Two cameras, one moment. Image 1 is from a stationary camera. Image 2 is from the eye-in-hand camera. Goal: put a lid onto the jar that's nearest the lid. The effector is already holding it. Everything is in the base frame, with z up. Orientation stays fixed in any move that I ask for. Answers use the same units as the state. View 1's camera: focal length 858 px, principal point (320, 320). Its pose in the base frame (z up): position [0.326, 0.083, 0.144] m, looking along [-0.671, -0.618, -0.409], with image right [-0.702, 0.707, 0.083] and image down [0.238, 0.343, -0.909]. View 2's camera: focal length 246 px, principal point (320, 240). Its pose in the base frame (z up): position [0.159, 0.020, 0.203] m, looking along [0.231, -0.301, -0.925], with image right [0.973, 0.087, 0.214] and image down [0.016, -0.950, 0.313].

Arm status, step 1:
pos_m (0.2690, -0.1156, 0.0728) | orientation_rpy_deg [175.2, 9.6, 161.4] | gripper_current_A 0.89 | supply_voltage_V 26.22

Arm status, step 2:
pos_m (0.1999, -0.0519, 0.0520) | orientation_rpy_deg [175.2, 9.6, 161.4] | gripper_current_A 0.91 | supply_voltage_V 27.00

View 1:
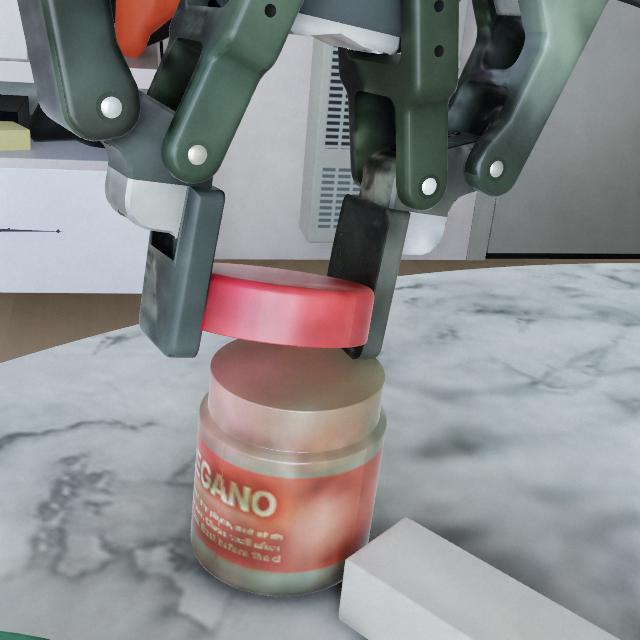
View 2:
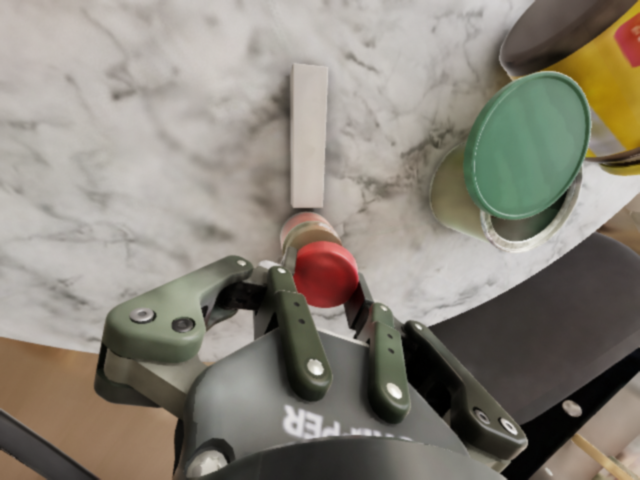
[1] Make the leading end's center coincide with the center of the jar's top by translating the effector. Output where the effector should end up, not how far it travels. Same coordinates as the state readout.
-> (0.1957, -0.0465, 0.0430)

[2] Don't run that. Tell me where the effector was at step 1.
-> (0.2690, -0.1156, 0.0728)
